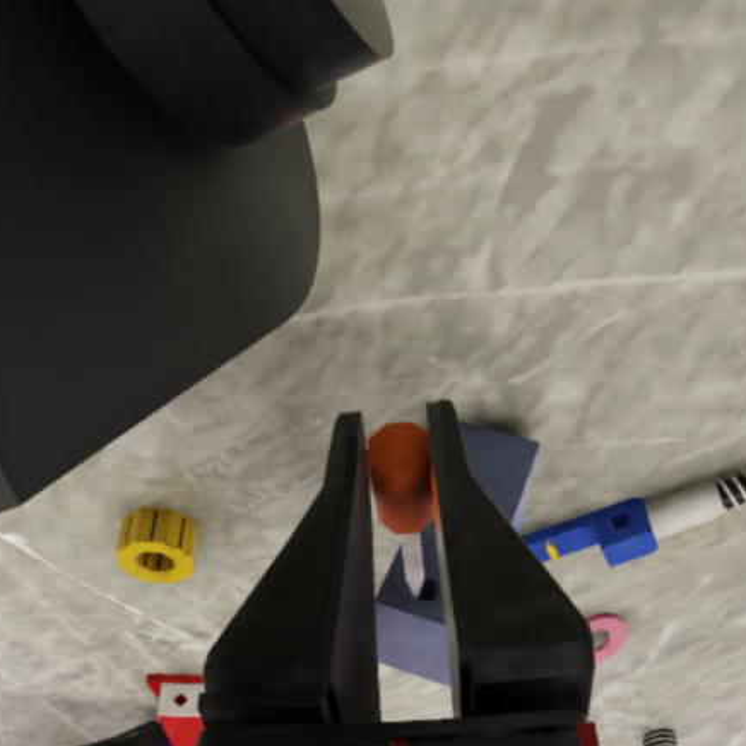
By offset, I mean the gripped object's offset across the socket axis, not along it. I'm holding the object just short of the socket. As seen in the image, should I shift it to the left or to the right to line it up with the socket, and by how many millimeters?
To the right, 2.9 mm

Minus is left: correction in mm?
2.9 mm

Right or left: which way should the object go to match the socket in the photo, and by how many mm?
Right, 2.9 mm

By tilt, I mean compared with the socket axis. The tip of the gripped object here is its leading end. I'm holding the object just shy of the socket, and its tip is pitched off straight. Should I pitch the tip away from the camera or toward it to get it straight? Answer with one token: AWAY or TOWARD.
TOWARD

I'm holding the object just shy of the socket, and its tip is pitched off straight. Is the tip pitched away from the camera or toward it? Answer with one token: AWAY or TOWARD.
AWAY

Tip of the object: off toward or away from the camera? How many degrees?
Away, 5.4°

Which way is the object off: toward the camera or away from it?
Toward the camera, 3.4 mm.

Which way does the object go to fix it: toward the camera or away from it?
Away from the camera, 3.4 mm.

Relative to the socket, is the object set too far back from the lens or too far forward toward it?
Too far forward toward the lens, 3.4 mm.

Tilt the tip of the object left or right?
Left
